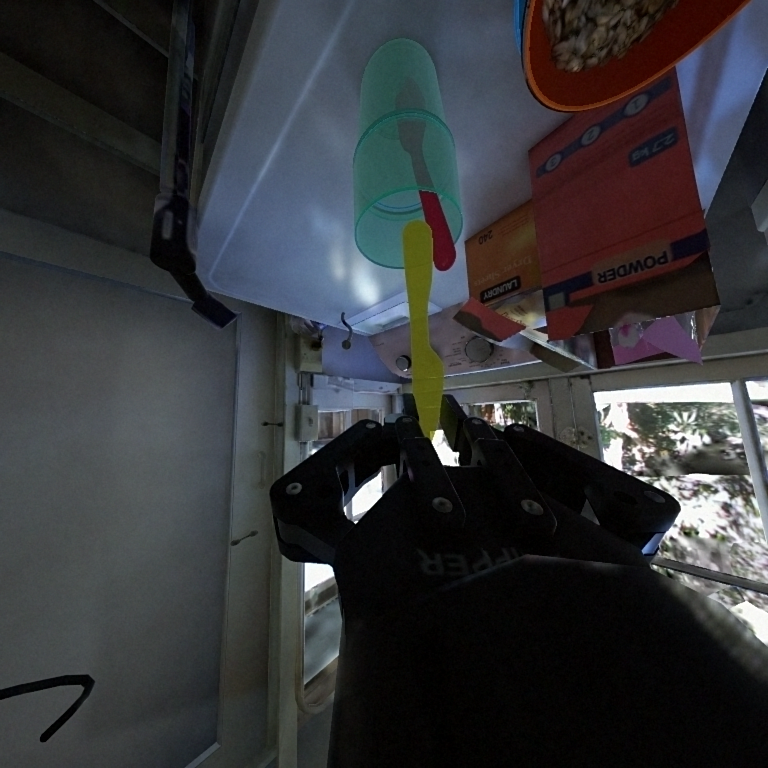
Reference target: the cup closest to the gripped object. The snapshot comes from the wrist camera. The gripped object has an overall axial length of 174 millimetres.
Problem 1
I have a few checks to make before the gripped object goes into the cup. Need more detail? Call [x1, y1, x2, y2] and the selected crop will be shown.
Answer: [280, 30, 570, 320]
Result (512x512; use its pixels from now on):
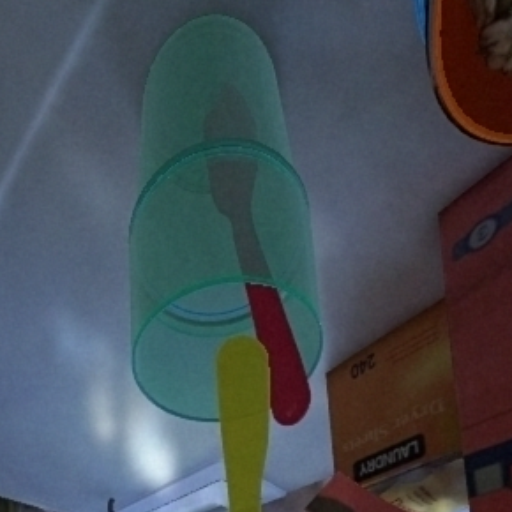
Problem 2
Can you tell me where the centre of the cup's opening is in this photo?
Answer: [225, 365]
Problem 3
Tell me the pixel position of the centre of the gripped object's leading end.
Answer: [240, 336]
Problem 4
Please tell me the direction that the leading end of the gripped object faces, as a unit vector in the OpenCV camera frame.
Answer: [-0.03, -1.00, 0.06]
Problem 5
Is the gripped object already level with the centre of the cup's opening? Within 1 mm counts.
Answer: Yes
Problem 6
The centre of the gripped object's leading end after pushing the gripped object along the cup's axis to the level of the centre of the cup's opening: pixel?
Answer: [240, 335]
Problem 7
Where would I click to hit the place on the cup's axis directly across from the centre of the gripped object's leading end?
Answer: [225, 366]
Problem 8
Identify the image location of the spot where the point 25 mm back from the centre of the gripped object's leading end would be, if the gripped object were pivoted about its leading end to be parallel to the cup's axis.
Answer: [244, 391]
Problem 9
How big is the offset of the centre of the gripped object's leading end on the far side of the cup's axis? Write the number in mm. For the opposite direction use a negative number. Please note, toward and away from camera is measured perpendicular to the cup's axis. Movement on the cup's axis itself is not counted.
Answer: -15.9
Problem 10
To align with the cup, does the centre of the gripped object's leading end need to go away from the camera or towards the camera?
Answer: Away
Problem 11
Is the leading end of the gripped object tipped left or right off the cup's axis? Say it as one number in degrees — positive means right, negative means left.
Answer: +1
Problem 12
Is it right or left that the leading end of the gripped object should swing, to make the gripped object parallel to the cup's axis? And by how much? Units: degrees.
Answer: 1° left
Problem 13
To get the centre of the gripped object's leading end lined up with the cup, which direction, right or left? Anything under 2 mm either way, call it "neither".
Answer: Left
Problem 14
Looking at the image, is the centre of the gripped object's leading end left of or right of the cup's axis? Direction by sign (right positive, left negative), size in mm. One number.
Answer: +7.1
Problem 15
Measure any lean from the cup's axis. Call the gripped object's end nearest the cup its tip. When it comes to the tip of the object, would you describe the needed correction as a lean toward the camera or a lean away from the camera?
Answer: Away
